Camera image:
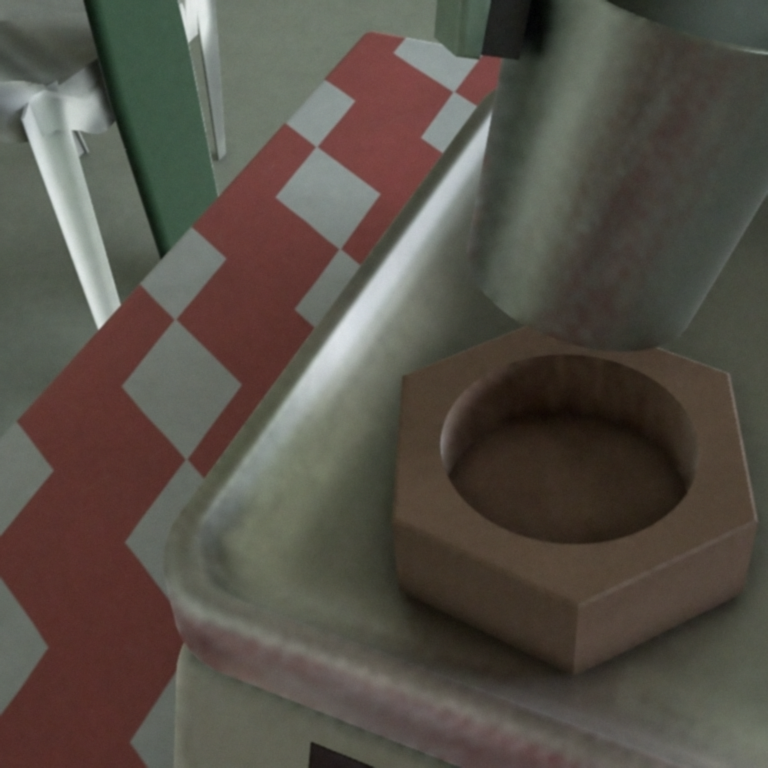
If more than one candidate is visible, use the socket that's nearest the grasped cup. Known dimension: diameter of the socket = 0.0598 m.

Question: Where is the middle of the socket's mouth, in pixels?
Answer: (568, 442)
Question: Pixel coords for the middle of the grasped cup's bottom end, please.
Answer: (579, 277)
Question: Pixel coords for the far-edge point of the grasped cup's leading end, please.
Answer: (579, 216)
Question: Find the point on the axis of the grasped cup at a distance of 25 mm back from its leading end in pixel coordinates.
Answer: (613, 186)
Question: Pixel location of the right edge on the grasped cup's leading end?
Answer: (692, 307)
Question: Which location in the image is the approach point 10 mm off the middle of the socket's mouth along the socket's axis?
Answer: (569, 413)
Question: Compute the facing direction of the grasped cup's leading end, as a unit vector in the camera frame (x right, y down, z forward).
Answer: [-0.20, 0.75, 0.63]
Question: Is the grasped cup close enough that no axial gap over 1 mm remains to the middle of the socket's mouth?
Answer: no
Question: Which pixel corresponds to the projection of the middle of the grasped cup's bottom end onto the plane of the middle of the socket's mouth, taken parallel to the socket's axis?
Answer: (574, 367)
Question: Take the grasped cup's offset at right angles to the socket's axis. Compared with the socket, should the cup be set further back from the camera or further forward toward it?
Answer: Further forward
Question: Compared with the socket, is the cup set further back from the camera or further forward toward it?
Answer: Further back
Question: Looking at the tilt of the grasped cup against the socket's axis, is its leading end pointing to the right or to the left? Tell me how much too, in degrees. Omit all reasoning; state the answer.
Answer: 14.6 degrees left
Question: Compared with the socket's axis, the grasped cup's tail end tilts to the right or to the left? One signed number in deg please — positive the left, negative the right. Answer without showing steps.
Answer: -14.6
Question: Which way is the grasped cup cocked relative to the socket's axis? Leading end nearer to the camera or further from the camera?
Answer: nearer
